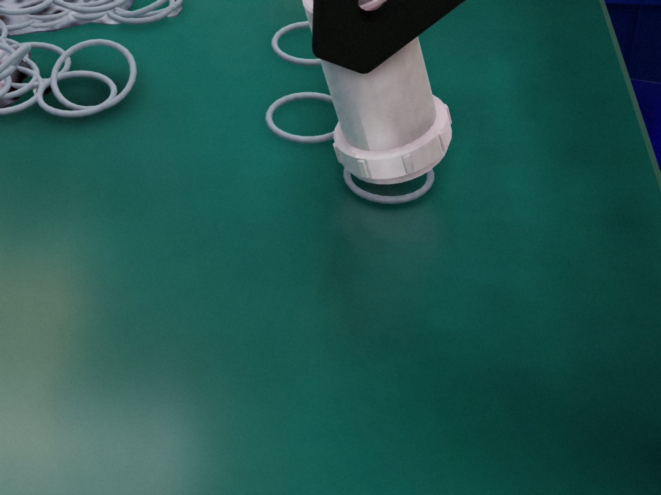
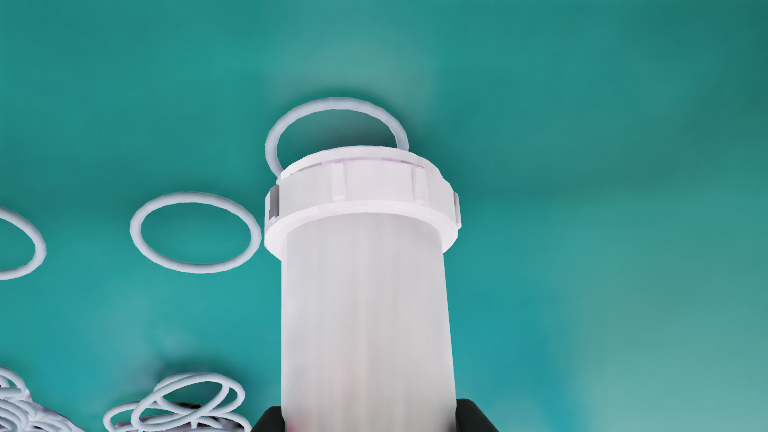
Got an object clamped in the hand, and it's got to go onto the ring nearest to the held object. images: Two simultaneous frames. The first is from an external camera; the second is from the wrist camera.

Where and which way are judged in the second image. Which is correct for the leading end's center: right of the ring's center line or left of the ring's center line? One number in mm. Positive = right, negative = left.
+3.4
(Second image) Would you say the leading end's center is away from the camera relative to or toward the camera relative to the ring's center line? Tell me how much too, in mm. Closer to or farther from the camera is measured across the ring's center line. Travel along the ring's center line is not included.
Toward, 1.9 mm
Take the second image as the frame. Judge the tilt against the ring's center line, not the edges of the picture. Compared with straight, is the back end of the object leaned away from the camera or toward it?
Away from the camera
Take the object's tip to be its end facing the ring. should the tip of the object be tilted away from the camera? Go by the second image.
yes
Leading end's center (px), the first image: (398, 154)
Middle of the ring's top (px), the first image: (388, 171)
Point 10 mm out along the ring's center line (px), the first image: (390, 141)
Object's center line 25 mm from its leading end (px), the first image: (376, 74)
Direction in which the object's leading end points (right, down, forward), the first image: [0.25, 0.75, 0.61]
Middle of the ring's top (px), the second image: (337, 155)
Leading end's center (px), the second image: (359, 183)
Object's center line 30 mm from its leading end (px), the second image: (367, 370)
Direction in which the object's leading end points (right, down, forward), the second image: [-0.05, -0.92, 0.40]
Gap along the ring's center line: 8.1 mm
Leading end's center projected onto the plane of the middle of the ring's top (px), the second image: (356, 146)
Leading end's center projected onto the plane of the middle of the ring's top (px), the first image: (397, 179)
